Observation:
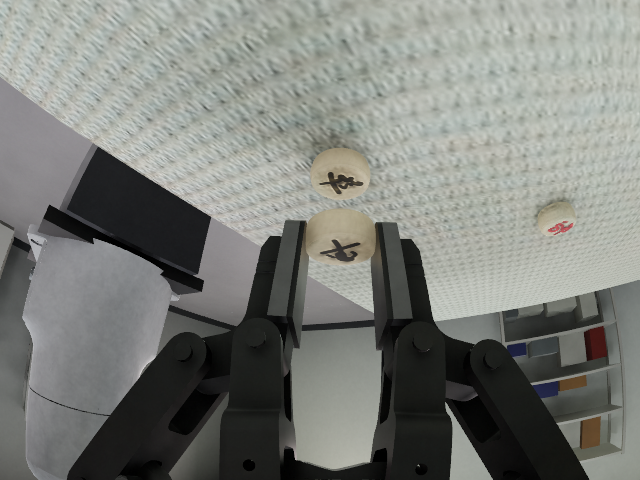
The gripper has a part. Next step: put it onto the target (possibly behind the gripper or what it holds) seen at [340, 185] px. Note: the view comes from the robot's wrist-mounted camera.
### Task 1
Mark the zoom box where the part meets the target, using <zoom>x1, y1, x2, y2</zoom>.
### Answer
<zoom>260, 90, 440, 270</zoom>
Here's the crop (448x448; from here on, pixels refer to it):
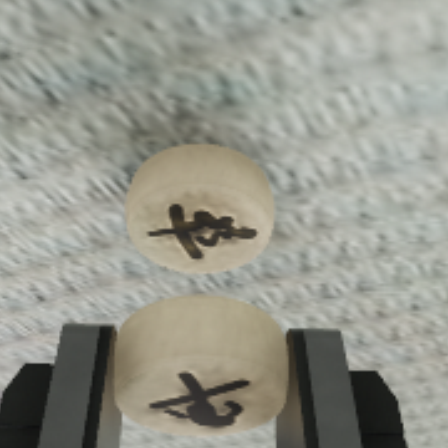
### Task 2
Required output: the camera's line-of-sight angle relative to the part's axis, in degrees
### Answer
59°
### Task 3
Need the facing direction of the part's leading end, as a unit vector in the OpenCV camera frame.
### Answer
[0.04, -0.88, 0.47]
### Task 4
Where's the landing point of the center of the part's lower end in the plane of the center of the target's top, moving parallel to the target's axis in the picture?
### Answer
(203, 212)
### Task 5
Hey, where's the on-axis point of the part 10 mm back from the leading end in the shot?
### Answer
(200, 400)
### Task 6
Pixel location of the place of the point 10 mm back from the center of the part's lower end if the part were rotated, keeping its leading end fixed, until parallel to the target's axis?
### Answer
(199, 401)
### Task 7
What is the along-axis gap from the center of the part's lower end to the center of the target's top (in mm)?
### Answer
22.7 mm
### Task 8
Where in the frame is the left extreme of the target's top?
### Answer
(127, 235)
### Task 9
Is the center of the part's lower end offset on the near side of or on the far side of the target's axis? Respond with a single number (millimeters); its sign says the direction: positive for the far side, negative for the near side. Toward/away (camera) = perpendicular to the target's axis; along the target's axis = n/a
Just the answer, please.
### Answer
-6.4
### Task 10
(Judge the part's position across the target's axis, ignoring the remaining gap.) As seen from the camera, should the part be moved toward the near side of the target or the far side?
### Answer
far
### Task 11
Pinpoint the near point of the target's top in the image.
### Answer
(200, 189)
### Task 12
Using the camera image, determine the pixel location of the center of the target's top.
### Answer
(199, 236)
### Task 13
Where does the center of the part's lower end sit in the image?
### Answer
(200, 337)
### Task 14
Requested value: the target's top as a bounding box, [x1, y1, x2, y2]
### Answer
[128, 190, 270, 276]
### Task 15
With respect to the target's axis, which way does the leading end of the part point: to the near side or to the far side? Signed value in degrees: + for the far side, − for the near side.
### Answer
1
